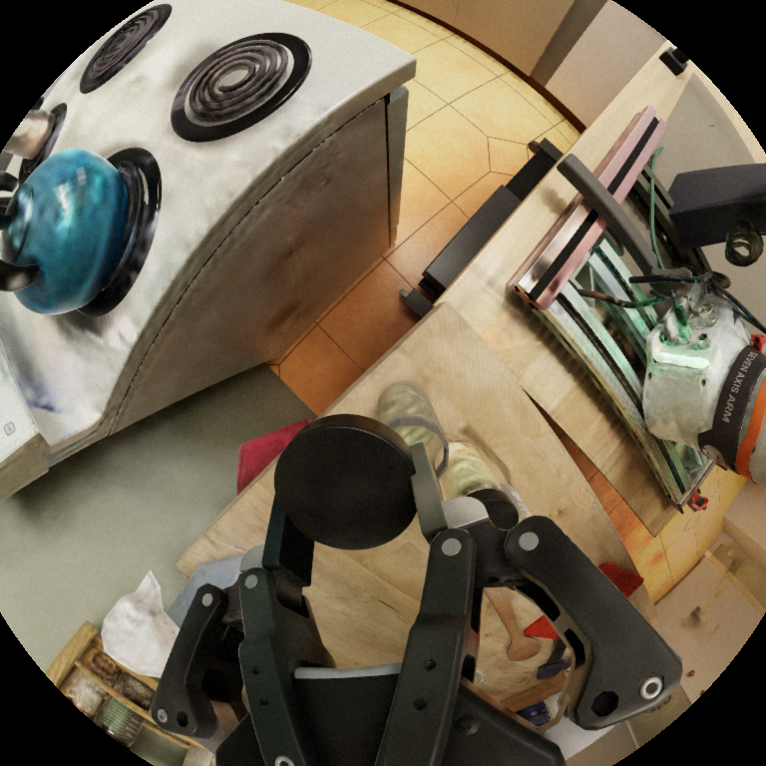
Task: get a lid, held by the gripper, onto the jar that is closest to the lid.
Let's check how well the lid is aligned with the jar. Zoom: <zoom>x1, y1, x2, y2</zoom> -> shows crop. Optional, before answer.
<zoom>230, 260, 540, 570</zoom>
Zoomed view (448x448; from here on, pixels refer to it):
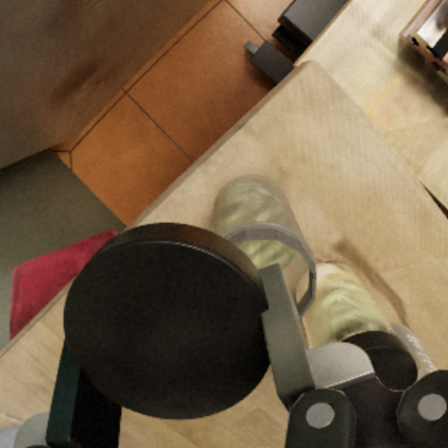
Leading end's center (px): [172, 315]
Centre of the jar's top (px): [261, 288]
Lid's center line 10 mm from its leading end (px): [166, 336]
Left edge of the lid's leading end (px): [78, 307]
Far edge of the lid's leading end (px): [174, 392]
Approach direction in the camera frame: [0.03, -0.22, 0.97]
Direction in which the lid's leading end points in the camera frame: [0.04, -0.20, 0.98]
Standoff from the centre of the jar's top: 56.5 mm
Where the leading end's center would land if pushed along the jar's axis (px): [192, 238]
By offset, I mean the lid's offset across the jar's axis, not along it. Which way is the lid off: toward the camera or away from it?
Toward the camera, 19.9 mm.
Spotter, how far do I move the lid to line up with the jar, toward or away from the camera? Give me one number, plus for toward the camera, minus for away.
-19.9 mm
